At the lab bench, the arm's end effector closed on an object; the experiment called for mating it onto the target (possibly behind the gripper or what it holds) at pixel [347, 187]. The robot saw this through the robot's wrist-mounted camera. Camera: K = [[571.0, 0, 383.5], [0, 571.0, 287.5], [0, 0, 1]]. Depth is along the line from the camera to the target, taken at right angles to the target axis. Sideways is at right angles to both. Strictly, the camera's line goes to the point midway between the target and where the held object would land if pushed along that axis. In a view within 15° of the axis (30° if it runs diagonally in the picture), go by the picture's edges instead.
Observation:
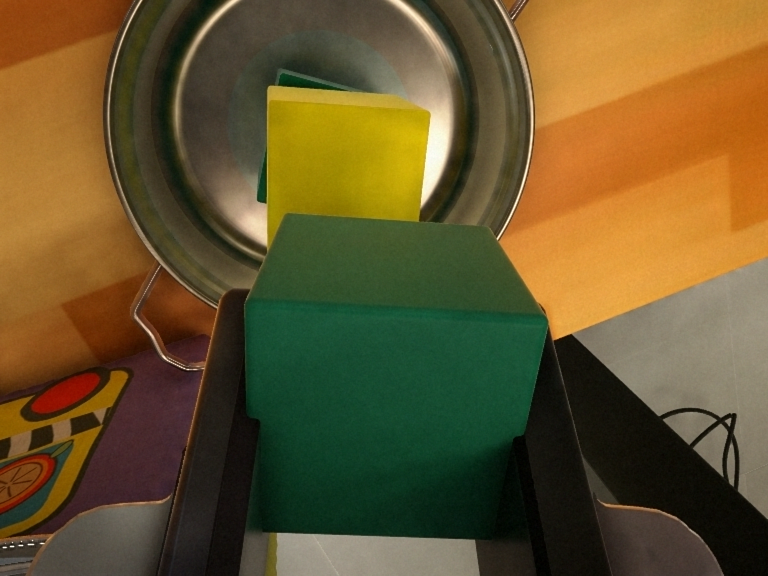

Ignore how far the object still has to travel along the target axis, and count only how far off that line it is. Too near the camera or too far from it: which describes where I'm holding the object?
Too far from it.

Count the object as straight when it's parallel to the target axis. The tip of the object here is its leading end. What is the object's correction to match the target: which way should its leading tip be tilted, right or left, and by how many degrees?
Left, 8 degrees

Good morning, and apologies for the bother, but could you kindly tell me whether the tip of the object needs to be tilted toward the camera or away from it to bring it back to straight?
Toward

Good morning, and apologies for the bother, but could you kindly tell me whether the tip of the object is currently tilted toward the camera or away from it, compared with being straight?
Away

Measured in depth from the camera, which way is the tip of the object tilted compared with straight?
Away from the camera
